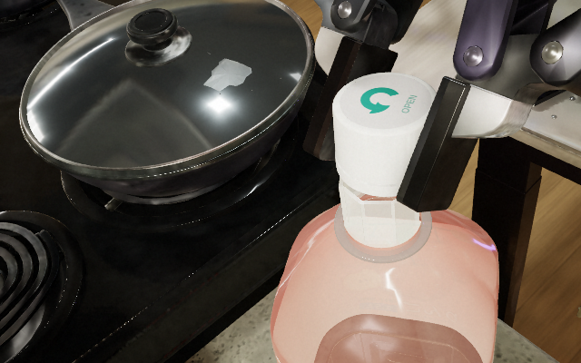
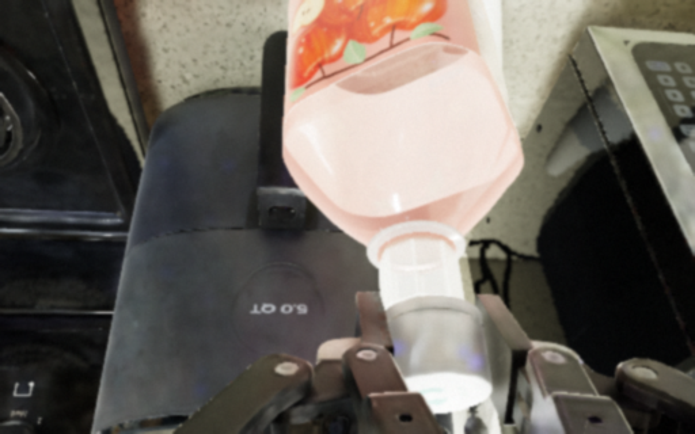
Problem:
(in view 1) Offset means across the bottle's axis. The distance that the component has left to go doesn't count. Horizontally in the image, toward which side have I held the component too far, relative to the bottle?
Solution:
The right.
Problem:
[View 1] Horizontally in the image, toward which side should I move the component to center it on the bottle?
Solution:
The left.
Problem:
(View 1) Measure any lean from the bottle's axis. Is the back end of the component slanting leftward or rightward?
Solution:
It slants rightward.
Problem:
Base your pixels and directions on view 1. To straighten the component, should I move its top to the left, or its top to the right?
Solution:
Top to the left
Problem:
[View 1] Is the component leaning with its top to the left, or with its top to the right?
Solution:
Top to the right
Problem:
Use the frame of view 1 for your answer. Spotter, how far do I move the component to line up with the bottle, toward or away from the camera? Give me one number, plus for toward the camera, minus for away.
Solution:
+1.3 mm
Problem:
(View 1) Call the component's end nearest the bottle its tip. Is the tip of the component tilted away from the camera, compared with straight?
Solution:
No
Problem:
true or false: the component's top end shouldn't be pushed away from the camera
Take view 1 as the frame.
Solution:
true
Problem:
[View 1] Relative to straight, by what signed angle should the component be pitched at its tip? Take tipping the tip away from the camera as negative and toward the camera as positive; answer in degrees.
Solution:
-4.0°
